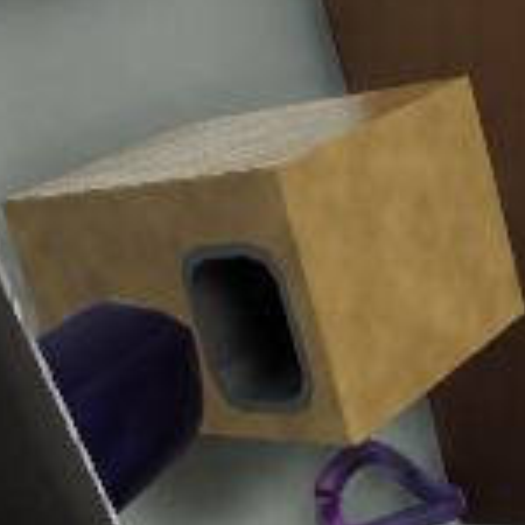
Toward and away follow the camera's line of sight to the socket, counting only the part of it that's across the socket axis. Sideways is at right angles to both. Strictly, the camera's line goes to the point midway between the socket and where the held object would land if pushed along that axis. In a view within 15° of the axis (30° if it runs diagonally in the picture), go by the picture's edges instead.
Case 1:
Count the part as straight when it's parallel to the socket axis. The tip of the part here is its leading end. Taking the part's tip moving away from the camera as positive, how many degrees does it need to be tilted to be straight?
-4°
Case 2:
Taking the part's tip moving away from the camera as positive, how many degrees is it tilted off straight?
4°
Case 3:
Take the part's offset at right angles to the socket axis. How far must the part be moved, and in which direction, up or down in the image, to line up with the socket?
2.2 mm down
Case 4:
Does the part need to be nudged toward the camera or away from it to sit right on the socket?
Away from it
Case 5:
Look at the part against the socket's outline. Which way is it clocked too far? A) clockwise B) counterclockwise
A
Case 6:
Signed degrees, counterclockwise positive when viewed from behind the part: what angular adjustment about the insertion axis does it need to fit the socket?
+15
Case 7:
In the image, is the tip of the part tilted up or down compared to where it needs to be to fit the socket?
up
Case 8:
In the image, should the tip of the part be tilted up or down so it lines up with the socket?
down
